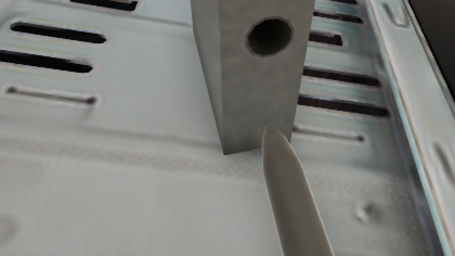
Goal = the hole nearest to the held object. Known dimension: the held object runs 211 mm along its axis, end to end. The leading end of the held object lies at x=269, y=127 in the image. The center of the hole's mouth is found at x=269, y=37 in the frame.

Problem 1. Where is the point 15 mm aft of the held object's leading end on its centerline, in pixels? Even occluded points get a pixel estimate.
x=294, y=210
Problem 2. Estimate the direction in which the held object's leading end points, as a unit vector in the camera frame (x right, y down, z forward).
[-0.16, -0.61, 0.77]
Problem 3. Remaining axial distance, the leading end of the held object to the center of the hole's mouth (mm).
14.4 mm
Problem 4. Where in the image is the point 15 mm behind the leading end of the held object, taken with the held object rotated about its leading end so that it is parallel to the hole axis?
x=302, y=218
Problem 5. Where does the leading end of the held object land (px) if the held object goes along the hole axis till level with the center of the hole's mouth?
x=246, y=64
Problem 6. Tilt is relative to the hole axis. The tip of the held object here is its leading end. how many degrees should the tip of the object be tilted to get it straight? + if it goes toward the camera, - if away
+11°
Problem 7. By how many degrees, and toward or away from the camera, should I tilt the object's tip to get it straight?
11 degrees, toward the camera.
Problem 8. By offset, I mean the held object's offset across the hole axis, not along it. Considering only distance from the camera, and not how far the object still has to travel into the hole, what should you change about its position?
Move it closer to the camera
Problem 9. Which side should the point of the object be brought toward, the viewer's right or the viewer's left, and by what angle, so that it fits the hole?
The viewer's left, 2°
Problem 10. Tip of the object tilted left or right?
Right
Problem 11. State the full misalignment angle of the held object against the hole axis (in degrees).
11°
